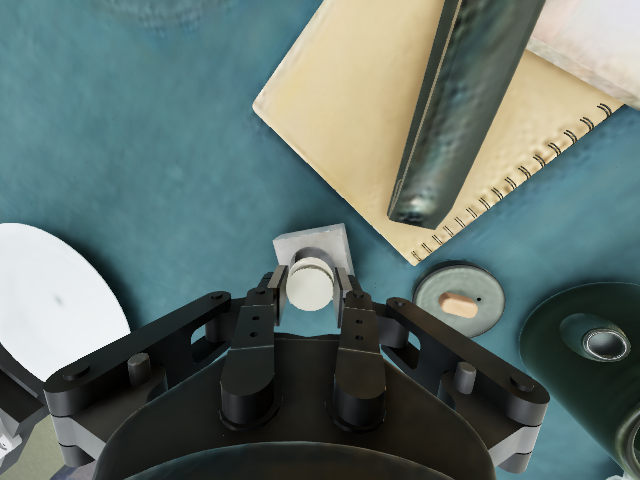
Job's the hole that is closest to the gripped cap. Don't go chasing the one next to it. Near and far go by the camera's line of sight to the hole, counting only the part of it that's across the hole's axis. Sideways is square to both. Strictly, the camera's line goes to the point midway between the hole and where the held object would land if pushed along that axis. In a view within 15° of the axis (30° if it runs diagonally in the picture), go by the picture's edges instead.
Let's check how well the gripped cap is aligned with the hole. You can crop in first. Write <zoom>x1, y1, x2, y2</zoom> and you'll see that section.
<zoom>270, 220, 370, 320</zoom>
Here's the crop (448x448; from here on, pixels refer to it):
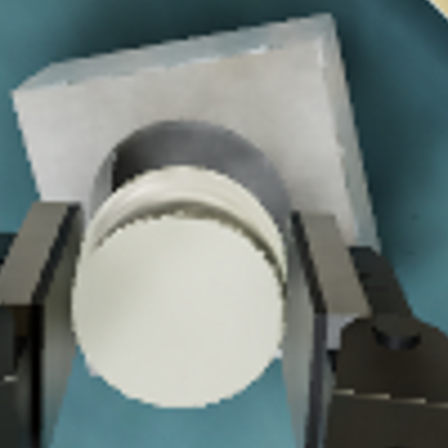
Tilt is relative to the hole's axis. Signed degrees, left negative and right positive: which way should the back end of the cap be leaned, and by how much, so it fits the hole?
-10°
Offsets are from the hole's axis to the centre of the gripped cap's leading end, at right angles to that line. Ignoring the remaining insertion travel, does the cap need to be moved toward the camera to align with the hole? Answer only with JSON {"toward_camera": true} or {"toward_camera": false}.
{"toward_camera": true}
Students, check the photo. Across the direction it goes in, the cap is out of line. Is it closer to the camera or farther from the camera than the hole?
Farther
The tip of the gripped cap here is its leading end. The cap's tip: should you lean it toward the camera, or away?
toward
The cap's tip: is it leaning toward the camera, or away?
away
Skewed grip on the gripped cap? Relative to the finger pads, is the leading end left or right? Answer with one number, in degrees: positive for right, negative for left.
0
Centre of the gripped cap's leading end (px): [182, 258]
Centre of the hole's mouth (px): [190, 219]
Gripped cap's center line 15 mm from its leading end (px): [180, 301]
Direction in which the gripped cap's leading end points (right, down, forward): [-0.02, -0.25, 0.97]
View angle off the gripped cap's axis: 23 degrees
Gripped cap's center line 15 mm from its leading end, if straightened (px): [157, 303]
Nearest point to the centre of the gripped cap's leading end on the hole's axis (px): [181, 234]
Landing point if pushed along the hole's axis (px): [191, 242]
